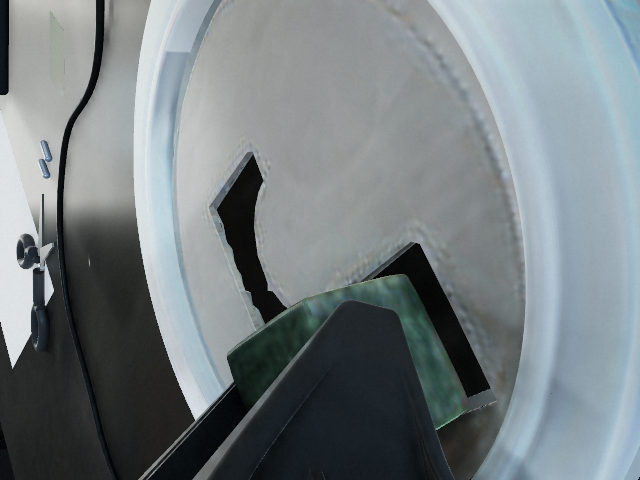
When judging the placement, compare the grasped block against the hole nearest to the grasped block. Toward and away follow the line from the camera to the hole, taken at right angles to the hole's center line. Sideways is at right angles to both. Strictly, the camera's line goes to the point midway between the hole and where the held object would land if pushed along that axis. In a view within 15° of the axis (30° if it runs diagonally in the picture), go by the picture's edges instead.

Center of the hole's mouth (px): [400, 347]
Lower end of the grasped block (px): [391, 360]
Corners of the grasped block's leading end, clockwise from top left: [323, 323], [408, 269], [476, 407], [375, 443]
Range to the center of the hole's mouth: 12.7 cm
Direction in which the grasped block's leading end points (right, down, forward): [0.71, -0.11, 0.70]
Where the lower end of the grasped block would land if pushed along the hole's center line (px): [398, 357]
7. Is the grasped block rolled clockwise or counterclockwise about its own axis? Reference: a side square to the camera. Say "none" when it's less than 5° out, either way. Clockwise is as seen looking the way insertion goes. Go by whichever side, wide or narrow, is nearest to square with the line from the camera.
none
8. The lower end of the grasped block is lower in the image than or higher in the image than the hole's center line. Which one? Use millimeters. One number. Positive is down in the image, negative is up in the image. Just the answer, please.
1.9
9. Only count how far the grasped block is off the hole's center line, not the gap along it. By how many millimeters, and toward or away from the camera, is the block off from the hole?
2.1 mm away from the camera.
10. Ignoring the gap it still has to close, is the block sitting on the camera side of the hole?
No
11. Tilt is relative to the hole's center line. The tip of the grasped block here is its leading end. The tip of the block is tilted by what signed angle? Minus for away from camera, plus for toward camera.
-7°
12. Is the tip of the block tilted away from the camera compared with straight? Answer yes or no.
yes
